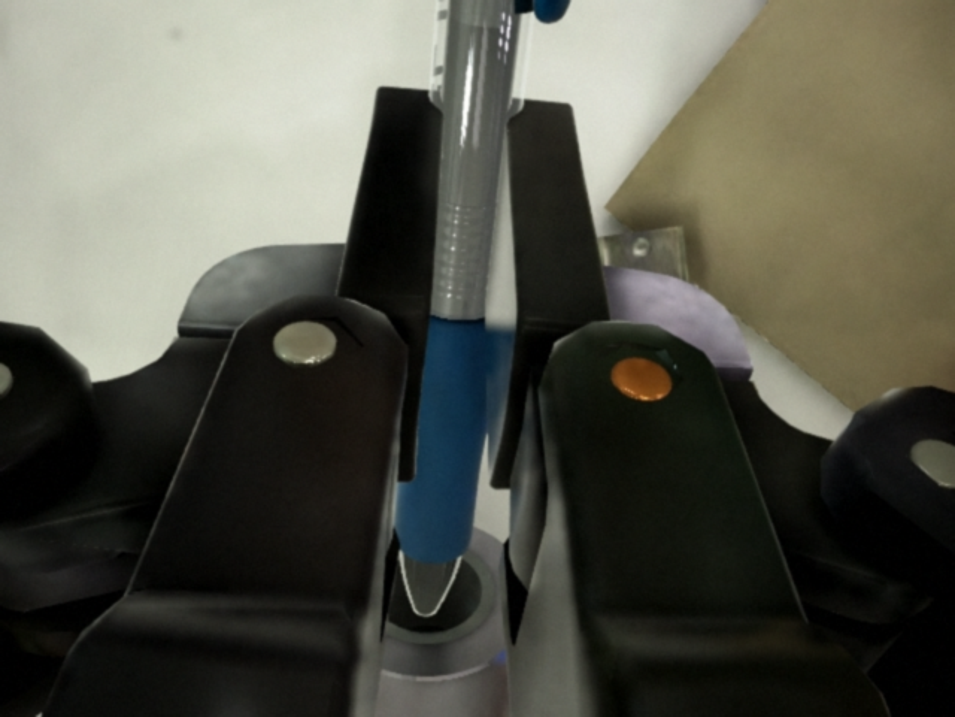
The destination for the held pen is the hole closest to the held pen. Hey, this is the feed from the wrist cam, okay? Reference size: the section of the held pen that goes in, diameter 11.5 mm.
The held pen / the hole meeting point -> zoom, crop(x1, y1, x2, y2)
crop(250, 337, 630, 717)
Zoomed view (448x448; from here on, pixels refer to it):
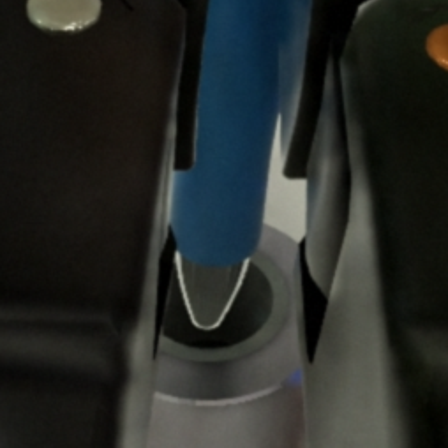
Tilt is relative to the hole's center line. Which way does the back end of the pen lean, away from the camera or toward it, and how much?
Toward the camera, 1.8 degrees.
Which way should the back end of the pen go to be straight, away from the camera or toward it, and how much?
Away from the camera, 1.8 degrees.
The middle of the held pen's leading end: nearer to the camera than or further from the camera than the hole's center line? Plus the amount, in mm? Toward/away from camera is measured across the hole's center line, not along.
4.0 mm nearer
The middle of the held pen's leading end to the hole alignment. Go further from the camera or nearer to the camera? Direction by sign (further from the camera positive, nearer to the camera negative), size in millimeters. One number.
4.0
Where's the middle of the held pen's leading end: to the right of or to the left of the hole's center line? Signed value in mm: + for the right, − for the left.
-0.3
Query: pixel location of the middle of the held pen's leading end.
[206, 317]
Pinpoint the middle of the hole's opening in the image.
[208, 296]
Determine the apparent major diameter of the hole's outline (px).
129
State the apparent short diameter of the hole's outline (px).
98
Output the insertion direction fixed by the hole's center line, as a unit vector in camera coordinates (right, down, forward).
[-0.05, 0.85, 0.52]
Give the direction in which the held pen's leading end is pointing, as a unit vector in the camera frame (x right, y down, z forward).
[-0.11, 0.83, 0.55]
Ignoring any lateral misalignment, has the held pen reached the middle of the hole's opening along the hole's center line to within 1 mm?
Yes
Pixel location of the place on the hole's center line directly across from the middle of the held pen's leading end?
[208, 294]
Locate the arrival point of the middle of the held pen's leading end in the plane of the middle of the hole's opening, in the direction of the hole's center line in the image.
[206, 319]
